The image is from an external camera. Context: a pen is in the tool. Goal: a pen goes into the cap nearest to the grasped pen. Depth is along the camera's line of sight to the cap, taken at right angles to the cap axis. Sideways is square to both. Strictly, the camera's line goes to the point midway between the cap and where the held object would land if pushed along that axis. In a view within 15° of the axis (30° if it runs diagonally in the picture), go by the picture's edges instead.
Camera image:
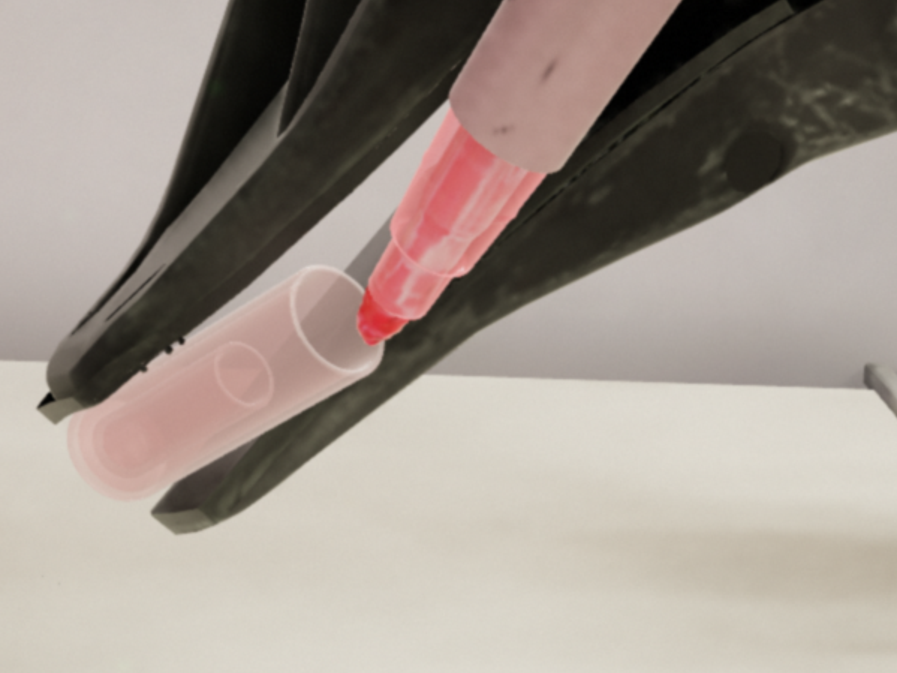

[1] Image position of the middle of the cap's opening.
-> [338, 320]
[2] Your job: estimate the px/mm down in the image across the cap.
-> 9.9
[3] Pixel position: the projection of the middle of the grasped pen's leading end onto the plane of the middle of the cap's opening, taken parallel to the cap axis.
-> [308, 371]
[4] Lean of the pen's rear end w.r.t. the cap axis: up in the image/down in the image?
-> up
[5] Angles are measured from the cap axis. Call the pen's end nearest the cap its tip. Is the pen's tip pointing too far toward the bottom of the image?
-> Yes
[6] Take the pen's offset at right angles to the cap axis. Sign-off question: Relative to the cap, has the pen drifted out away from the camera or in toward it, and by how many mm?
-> In toward the camera, 7.7 mm
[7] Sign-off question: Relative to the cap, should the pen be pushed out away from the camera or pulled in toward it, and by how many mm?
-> Out away from the camera, 7.7 mm
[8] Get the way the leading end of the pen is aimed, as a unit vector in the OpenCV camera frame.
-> [-0.55, 0.64, 0.54]
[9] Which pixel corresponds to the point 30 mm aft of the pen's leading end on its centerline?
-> [525, 92]
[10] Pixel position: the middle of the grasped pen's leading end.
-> [365, 340]
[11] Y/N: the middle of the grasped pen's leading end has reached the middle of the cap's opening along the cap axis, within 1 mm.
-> no
